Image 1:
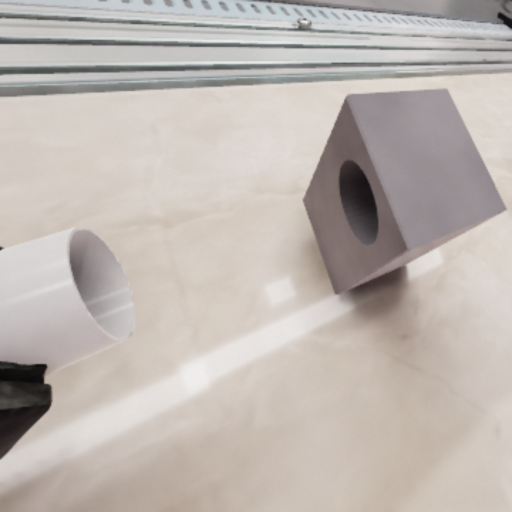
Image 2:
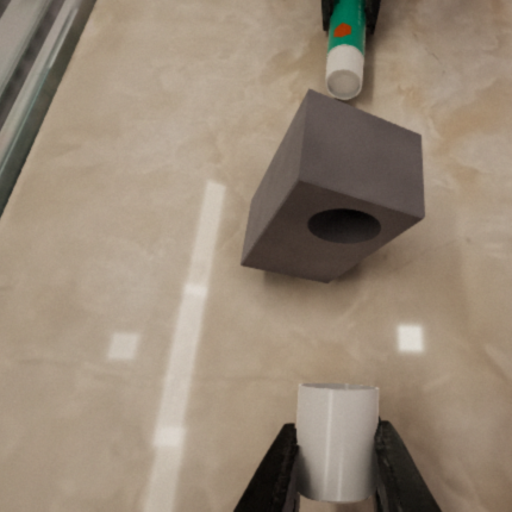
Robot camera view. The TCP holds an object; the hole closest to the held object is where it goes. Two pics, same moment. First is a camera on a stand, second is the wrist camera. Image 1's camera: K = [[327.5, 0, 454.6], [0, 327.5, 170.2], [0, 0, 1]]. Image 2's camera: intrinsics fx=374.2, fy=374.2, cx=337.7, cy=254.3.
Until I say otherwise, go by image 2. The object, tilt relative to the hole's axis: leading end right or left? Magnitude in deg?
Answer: 0.6° left

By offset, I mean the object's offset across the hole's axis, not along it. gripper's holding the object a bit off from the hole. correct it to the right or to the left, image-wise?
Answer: to the left

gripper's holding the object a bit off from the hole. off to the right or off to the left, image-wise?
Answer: to the right

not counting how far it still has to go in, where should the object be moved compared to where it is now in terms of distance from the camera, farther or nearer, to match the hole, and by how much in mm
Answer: nearer, 2 mm

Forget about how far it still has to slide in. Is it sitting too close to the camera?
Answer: No

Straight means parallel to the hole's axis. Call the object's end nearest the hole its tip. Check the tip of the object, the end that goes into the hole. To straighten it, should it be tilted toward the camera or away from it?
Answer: Away from it

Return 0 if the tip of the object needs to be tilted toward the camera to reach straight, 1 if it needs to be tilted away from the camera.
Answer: 1

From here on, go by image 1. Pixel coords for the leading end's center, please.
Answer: (105,282)

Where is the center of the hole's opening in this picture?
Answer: (356,203)

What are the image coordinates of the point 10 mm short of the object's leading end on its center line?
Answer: (10,317)

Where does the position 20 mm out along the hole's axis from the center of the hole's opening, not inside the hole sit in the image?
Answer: (262,229)

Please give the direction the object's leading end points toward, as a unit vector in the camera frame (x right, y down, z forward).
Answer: [0.79, -0.32, 0.53]

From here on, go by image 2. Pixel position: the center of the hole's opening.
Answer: (344,227)

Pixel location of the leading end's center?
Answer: (338,386)

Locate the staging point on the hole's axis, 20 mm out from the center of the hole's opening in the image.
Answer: (340,295)

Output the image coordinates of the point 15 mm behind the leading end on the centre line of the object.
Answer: (336,454)

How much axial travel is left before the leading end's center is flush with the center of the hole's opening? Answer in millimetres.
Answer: 43 mm

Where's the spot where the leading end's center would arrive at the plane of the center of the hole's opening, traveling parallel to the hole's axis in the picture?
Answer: (346,230)

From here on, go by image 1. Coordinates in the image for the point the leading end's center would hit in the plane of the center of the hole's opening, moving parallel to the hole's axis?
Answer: (357,209)
